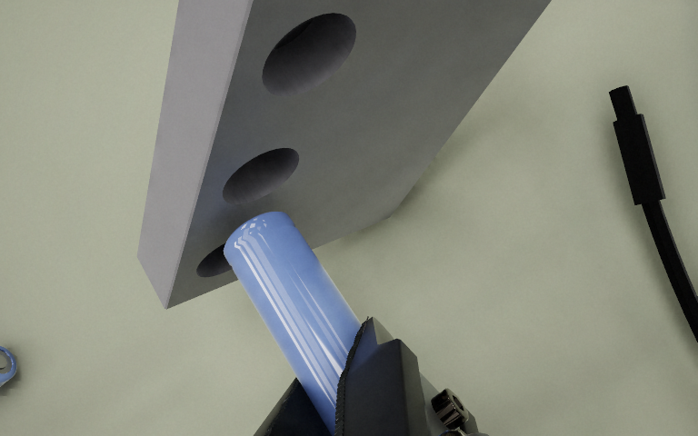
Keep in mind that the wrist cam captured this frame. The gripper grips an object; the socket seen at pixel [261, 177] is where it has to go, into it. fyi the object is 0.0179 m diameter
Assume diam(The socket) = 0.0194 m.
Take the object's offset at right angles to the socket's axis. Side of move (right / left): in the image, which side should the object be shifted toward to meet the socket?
Right

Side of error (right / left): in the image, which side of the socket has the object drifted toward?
Left

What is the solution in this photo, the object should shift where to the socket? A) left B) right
B

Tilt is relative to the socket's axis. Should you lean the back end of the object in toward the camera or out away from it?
away

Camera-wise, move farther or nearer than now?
Nearer
